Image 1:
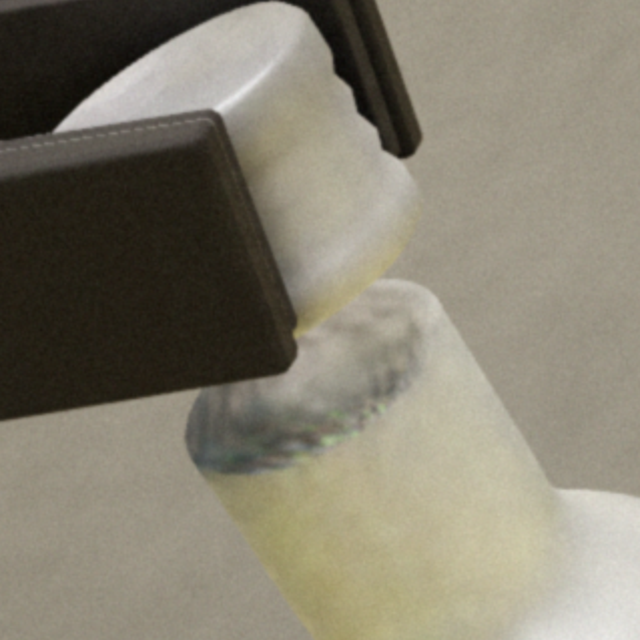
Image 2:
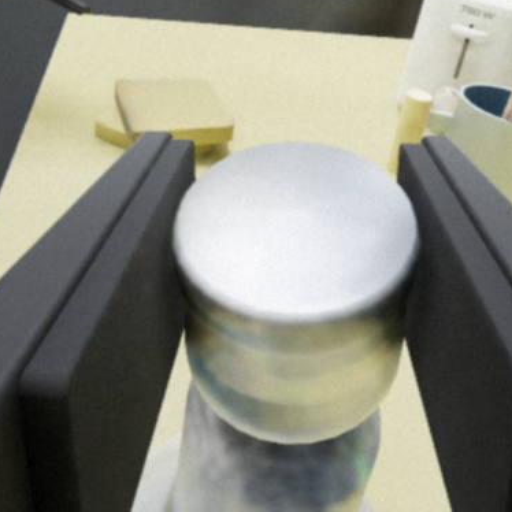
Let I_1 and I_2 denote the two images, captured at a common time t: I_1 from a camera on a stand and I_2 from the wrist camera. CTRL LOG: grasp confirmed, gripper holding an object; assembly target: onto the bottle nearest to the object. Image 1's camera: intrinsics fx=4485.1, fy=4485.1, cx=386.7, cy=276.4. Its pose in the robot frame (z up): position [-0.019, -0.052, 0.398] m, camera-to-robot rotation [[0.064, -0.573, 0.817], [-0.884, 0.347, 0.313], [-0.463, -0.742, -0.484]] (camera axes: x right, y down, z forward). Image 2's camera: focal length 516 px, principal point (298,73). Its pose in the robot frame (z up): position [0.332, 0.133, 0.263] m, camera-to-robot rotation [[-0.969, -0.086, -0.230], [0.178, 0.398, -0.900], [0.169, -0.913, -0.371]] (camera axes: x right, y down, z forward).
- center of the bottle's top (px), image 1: (313,377)
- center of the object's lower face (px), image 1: (293,288)
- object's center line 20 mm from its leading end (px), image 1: (176,109)
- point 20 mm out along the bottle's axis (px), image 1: (208,215)
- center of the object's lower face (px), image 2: (294,332)
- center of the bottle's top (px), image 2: (285,402)
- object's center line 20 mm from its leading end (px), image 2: (296,223)
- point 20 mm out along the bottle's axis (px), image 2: (310,294)
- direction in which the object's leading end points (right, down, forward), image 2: [-0.02, 0.88, 0.47]
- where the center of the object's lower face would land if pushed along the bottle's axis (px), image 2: (282,381)
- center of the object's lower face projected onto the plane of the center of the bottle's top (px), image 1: (343,366)
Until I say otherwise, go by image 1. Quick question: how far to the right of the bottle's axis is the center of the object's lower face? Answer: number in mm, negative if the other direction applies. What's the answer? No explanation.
+2.9
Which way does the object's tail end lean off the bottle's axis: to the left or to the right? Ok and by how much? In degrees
0 degrees
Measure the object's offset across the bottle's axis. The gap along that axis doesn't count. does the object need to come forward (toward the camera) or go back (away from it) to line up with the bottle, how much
back, 1.4 mm
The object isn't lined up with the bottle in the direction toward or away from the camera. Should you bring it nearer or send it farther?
Farther
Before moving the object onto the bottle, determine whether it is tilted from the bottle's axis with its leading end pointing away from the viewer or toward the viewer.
toward
